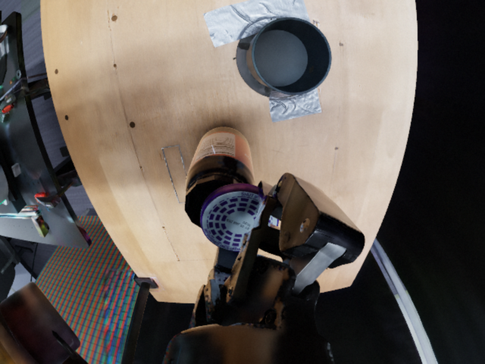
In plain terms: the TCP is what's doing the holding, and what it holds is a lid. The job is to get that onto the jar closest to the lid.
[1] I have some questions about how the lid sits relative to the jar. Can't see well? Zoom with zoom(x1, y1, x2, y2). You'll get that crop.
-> zoom(160, 110, 340, 290)
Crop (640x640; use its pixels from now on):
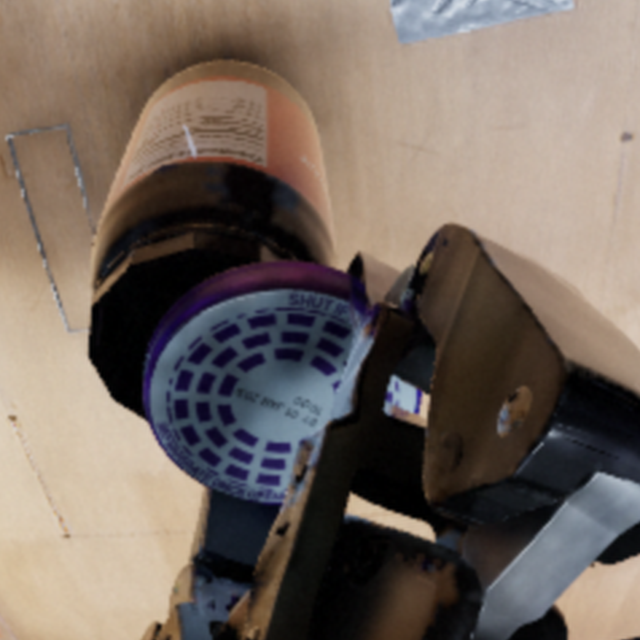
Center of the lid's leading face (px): (282, 383)
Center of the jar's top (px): (205, 353)
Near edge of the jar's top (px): (206, 248)
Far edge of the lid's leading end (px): (275, 483)
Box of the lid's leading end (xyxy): [144, 259, 419, 483]
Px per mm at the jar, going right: 4.0
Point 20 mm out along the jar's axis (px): (200, 409)
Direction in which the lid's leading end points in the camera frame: [-0.04, -0.44, 0.90]
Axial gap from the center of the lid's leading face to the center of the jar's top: 7 mm
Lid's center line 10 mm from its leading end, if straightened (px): (283, 411)
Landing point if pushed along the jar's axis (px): (281, 365)
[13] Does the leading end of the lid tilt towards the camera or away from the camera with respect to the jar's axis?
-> Away
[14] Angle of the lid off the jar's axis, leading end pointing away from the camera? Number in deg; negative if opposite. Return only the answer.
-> 5.5
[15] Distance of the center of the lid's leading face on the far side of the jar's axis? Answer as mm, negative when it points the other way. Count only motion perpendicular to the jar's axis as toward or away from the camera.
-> 3
